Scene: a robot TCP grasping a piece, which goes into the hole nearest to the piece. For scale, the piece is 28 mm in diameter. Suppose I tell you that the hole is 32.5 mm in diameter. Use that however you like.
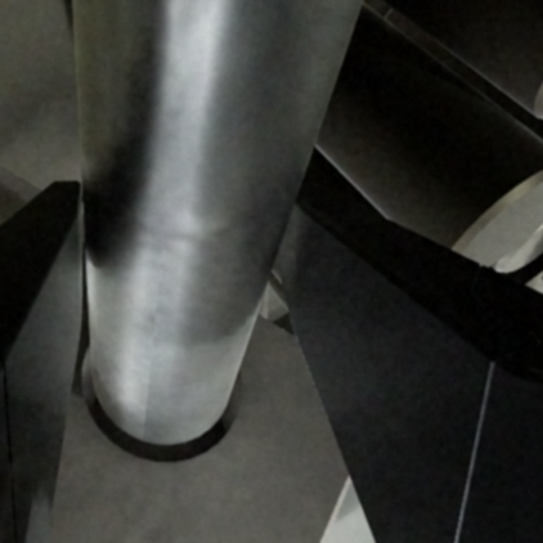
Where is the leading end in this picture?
(161, 372)
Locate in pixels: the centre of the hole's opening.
(161, 377)
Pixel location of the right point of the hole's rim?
(242, 389)
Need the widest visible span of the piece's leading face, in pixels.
144
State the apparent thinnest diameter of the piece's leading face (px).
134
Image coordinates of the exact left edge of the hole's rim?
(82, 365)
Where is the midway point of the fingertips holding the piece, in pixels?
(163, 213)
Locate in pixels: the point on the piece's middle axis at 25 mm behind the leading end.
(168, 319)
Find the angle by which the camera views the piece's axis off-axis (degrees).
21
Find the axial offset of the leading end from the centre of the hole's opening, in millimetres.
1.5
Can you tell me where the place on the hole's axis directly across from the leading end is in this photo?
(161, 373)
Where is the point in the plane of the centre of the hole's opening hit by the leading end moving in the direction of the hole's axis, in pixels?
(160, 375)
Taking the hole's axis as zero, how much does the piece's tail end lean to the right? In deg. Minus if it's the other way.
1
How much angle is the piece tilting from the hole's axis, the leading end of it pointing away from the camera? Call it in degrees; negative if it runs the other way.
3
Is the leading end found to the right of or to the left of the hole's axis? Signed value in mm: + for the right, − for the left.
-0.1
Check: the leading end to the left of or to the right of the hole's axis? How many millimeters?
0.1 mm left
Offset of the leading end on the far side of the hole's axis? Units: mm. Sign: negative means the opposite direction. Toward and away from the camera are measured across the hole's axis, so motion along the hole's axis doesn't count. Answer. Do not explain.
0.3
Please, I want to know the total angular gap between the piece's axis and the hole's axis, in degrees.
3
